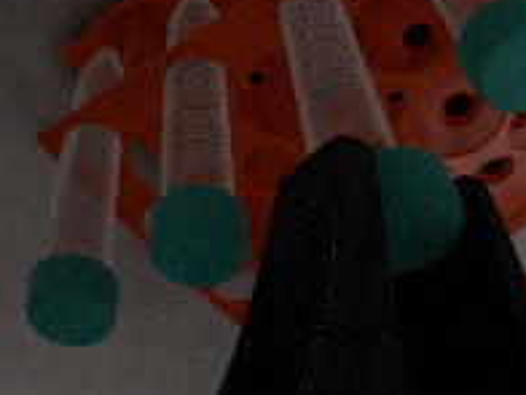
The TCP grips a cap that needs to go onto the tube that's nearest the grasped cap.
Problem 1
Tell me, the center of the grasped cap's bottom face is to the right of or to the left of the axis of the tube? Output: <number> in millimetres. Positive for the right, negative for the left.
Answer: +4.7

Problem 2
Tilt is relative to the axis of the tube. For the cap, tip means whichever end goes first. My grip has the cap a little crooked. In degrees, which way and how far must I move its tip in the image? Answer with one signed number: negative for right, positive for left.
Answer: -5.3°

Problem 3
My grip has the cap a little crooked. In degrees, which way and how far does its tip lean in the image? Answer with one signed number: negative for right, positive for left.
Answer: 5.3°

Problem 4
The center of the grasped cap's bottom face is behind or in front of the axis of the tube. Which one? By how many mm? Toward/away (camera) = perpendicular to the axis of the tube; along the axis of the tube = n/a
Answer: In front, 0.1 mm

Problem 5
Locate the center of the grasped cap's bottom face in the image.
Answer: (391, 193)

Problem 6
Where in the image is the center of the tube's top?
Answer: (354, 161)

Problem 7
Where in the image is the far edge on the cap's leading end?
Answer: (403, 232)

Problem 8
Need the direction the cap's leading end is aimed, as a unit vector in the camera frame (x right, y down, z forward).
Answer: [-0.30, -0.52, 0.80]

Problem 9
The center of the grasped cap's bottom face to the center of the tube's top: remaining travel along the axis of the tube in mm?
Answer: 11.6 mm

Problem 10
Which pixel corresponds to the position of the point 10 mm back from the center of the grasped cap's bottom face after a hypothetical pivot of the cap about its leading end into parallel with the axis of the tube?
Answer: (404, 232)

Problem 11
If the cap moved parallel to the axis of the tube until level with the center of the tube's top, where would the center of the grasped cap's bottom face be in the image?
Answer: (378, 153)
